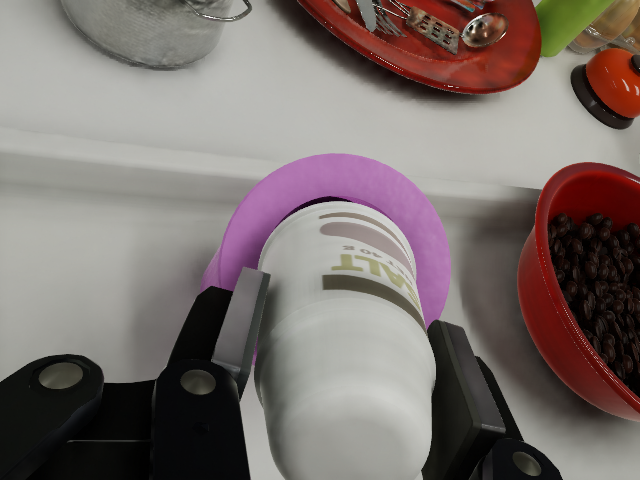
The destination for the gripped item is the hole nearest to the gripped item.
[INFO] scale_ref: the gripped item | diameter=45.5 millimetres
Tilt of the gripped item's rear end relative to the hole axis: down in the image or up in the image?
down
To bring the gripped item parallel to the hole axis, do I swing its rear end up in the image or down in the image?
up
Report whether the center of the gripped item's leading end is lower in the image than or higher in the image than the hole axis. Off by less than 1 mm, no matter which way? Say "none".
none
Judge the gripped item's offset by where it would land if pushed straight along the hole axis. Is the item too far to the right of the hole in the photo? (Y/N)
N
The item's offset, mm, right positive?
-1 mm
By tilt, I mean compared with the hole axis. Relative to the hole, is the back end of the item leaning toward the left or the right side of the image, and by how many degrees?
Toward the left side, 4 degrees
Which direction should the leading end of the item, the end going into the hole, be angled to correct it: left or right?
left
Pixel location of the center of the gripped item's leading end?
(336, 275)
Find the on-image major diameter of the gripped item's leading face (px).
157 px
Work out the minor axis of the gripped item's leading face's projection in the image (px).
141 px
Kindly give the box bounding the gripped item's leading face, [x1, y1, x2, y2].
[258, 200, 414, 343]
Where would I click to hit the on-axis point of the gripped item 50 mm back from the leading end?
(345, 380)
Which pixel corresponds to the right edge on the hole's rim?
(411, 270)
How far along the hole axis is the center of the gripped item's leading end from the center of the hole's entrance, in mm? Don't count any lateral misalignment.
Unclear from nearly end-on: about 3 to 21 mm. A look from the side would help.
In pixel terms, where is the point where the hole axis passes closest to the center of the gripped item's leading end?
(340, 276)
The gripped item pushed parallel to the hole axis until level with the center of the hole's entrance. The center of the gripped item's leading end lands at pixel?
(332, 271)
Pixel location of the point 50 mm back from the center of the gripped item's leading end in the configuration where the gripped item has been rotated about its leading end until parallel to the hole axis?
(366, 310)
